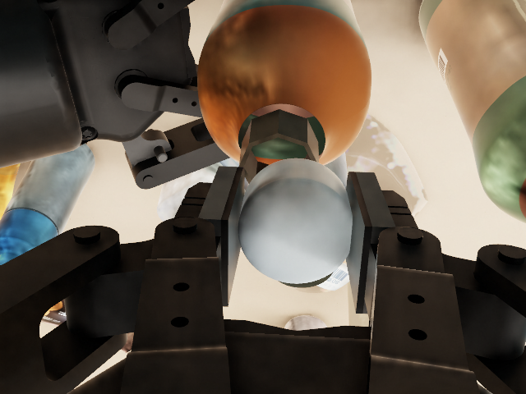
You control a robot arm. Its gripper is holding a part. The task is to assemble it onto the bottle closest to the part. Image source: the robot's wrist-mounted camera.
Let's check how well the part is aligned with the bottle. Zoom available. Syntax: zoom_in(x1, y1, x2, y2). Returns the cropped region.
zoom_in(160, 80, 400, 320)
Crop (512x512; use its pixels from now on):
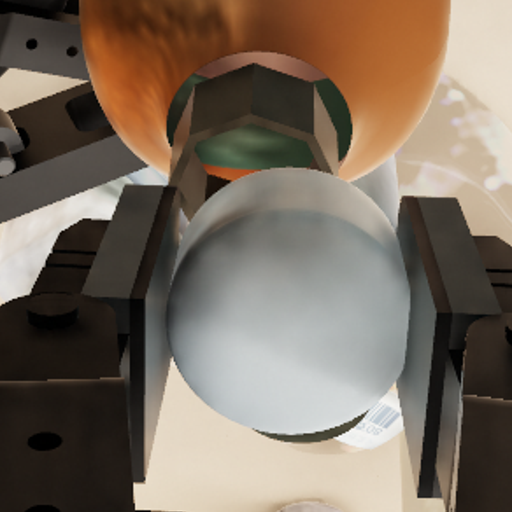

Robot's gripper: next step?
Swing the part's rear end 17 degrees away from the viewer, pivoting on its leading end. Shift the part 5 mm to the left. Then guide it straight on.

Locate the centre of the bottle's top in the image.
(252, 185)

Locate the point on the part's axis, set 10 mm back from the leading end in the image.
(289, 304)

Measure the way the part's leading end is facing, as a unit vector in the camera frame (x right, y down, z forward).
[0.05, -0.38, 0.92]

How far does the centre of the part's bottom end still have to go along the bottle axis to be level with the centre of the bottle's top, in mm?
19 mm

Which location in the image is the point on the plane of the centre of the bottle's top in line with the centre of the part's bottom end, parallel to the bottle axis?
(289, 187)

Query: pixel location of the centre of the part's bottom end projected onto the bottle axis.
(249, 270)

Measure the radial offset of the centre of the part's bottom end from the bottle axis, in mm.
5
